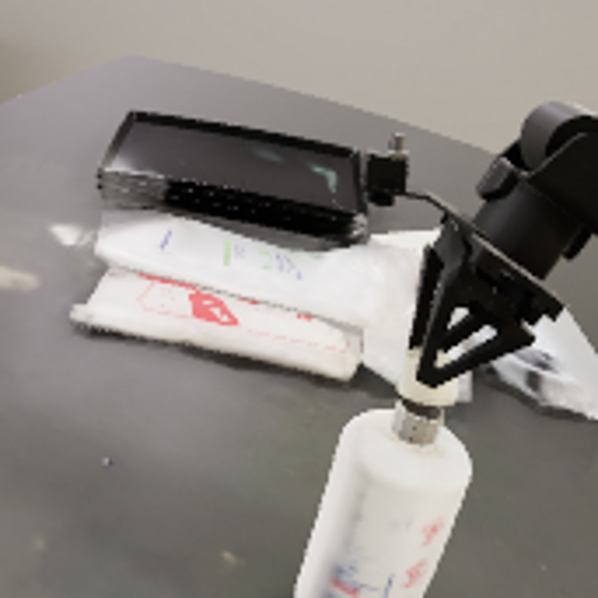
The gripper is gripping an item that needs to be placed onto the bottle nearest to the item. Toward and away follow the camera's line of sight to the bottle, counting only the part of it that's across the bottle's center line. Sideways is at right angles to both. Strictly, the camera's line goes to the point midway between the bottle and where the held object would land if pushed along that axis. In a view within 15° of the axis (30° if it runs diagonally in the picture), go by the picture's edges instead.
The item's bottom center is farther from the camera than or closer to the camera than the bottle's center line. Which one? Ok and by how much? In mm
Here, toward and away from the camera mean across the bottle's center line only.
Unclear from this view: somewhere between 0.0 mm and 21.0 mm farther. A closer look or another angle would help.
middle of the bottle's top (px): x=421, y=407
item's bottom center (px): x=426, y=394
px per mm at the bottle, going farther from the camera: 0.7
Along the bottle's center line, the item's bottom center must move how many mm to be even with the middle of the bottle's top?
Can't tell exactly at this size: about 0 to 46 mm. A closer look would settle it.
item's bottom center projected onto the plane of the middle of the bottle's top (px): x=423, y=404
